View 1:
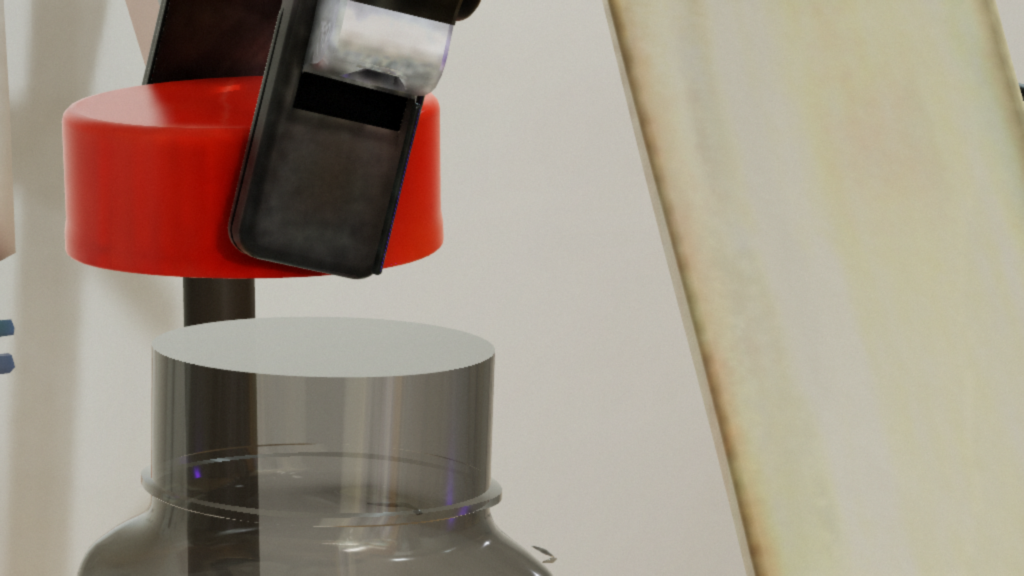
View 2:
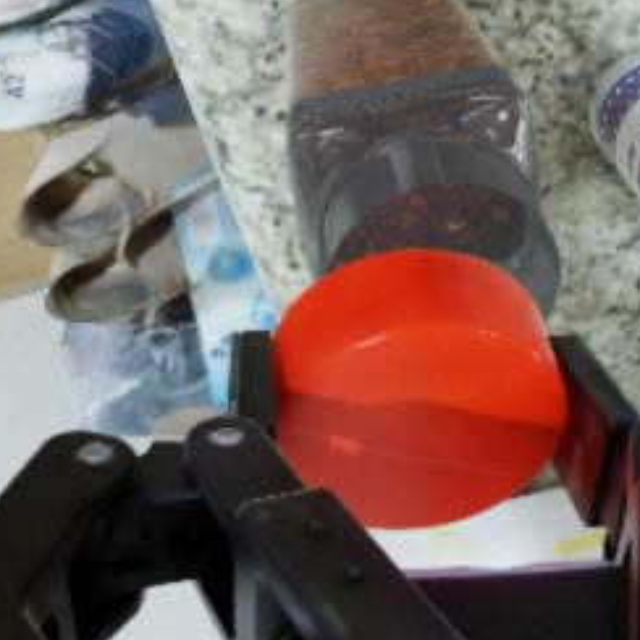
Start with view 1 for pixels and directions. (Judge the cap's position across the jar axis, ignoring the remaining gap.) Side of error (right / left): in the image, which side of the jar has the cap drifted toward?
Left
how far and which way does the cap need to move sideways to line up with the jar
10 mm right
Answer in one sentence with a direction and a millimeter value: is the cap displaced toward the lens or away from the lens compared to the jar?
It is displaced 6 mm away from the lens.
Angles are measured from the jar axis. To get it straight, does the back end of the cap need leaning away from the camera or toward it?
Away from the camera
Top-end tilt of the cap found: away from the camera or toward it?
The top end is tilted 2° toward the camera.
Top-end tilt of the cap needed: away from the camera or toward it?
The top end needs tilting 2° away from the camera.
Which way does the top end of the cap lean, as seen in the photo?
Left
